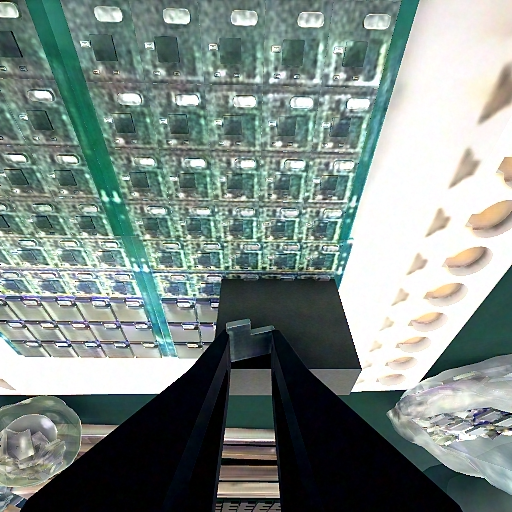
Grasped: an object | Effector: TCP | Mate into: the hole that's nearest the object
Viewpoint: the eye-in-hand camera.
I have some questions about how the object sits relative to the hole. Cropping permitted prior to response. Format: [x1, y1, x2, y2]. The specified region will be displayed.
[170, 260, 320, 410]
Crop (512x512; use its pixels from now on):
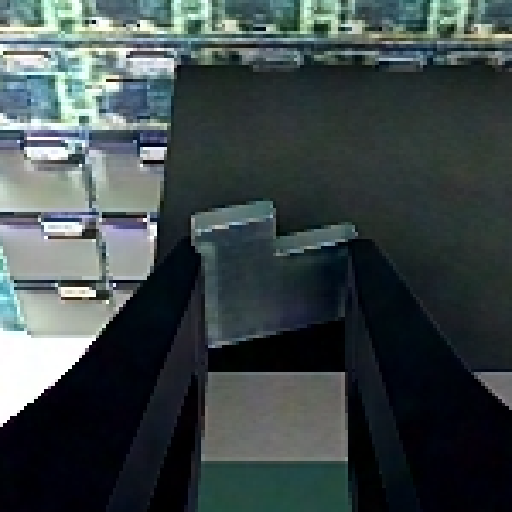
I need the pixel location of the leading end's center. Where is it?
(277,326)
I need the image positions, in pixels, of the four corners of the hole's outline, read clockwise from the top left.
(217,300), (395,300), (400,348), (214,349)
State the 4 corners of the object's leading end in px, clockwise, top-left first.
(199,335), (347,302), (353,318), (202,351)
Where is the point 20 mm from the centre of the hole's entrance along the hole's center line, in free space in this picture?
(310,228)
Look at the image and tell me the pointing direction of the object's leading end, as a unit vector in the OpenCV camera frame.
[-0.01, 0.84, 0.55]
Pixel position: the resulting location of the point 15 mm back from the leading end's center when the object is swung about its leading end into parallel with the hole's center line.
(277,254)
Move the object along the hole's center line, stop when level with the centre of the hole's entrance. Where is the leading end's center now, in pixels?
(277,342)
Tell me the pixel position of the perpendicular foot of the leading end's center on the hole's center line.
(307,308)
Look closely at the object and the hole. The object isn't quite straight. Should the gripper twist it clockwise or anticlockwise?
clockwise
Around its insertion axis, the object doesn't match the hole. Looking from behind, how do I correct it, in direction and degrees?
Clockwise by 15°
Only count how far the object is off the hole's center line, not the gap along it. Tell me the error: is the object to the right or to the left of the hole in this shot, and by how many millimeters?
To the left, 3.7 millimeters
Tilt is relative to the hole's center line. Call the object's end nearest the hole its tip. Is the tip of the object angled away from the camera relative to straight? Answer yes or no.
no
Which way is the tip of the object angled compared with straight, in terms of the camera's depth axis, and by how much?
Toward the camera, 8°
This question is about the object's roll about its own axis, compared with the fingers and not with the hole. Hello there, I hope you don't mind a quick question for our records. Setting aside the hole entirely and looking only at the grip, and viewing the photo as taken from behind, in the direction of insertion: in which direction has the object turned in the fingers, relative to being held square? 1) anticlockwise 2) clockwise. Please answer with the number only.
1
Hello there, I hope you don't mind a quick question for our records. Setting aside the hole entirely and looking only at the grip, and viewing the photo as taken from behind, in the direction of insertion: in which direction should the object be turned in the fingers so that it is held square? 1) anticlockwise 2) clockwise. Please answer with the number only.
2
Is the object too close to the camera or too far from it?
Too close
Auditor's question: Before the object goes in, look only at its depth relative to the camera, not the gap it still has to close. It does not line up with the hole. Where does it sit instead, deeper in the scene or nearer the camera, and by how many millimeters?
Nearer the camera, 2.5 mm
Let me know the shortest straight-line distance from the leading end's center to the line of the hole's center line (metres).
0.0044
